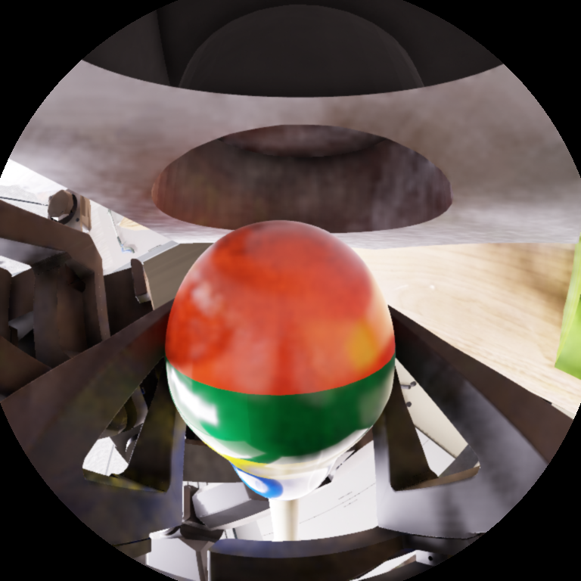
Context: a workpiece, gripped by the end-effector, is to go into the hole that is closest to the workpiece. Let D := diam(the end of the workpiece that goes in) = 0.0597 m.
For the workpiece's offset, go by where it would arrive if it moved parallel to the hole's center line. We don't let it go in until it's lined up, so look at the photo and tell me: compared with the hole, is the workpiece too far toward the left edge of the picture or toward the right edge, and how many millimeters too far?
Toward the left edge, 5.4 mm

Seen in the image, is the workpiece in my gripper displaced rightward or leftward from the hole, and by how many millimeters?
Leftward, 5.4 mm

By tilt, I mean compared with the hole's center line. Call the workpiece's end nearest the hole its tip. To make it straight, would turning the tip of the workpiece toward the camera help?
Yes

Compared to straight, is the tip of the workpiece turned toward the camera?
No

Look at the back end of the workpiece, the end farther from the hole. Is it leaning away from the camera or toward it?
Toward it

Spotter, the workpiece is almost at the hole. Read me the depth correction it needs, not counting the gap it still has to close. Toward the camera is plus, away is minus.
+7.5 mm
